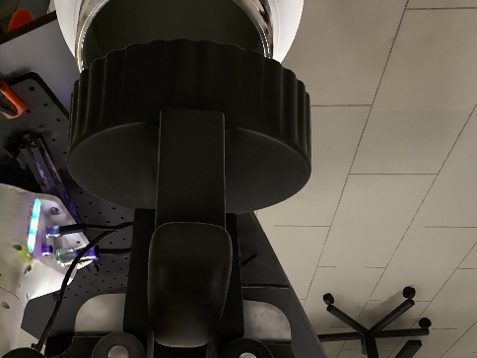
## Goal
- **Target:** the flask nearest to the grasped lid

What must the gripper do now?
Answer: Swing the grasped lid's tail end 19.3° toward the camera, pivoting on its leading end. Shift the grasped lid 6.1 mm left. Then push it straight on.
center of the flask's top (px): (173, 69)
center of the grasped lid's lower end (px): (190, 111)
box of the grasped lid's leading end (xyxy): [72, 34, 309, 161]
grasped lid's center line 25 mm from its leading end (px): (185, 190)
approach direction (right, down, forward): [0.04, -0.81, 0.58]
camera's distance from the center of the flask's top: 16.9 cm
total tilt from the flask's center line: 19.3°
